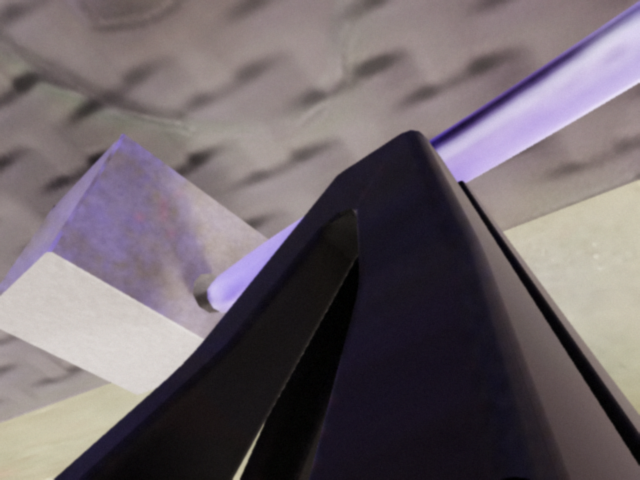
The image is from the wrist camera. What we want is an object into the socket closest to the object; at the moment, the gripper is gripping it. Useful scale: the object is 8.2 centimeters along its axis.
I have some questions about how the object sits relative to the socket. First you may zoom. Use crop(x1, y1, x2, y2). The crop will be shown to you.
crop(160, 210, 290, 340)
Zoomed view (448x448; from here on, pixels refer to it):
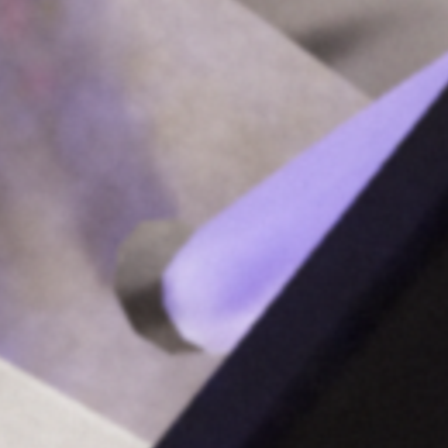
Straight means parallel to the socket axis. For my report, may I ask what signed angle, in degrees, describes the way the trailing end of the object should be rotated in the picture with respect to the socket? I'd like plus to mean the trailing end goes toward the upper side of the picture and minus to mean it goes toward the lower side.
-2.6°
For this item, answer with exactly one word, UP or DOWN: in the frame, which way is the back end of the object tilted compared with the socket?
UP
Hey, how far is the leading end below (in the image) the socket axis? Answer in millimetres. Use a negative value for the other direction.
1.4
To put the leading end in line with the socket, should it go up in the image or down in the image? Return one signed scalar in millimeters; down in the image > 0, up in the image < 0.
-1.4
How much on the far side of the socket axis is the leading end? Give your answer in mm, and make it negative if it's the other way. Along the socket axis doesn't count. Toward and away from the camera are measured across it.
-2.0
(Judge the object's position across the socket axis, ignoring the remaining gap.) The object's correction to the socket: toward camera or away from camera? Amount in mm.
Away from camera, 2.0 mm.
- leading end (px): [201, 305]
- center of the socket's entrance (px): [178, 287]
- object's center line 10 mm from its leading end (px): [321, 232]
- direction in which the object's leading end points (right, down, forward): [-0.70, 0.42, 0.58]
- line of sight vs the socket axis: 39.1 degrees
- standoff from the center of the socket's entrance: 3.4 mm
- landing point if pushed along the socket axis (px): [164, 325]
